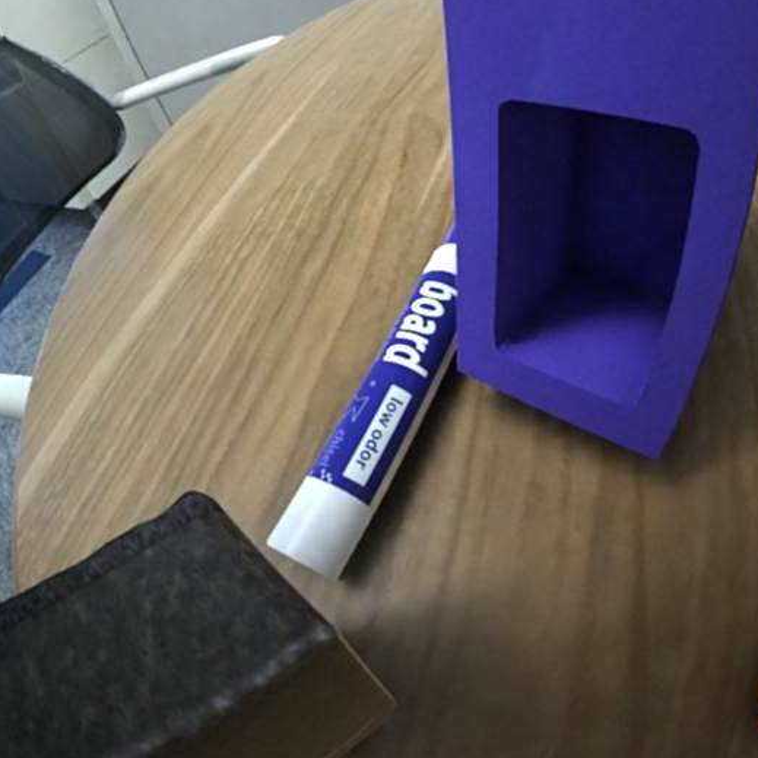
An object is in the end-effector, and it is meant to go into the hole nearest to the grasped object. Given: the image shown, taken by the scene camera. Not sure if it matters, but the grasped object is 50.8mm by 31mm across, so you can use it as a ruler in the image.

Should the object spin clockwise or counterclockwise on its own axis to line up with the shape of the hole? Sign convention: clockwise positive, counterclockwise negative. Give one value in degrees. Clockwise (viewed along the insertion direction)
5
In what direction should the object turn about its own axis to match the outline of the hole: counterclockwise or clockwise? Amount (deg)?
5° clockwise
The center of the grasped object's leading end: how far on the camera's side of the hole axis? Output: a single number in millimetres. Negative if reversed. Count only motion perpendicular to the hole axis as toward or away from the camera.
-34.0
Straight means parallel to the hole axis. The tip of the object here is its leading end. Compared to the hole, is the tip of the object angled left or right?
Right.
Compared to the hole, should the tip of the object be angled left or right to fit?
Left.
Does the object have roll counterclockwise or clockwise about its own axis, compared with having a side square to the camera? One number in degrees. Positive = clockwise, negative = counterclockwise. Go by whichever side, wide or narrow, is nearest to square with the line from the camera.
-26
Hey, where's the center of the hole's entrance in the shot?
[580, 267]
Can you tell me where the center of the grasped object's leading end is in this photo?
[313, 618]
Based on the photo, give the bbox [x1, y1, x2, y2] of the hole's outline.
[492, 97, 704, 410]
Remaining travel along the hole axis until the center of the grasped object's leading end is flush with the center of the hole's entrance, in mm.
61.4 mm
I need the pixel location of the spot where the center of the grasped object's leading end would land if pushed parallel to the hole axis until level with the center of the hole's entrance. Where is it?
[528, 393]
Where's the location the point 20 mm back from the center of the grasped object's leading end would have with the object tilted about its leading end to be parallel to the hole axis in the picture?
[217, 694]
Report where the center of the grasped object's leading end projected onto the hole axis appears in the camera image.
[291, 563]
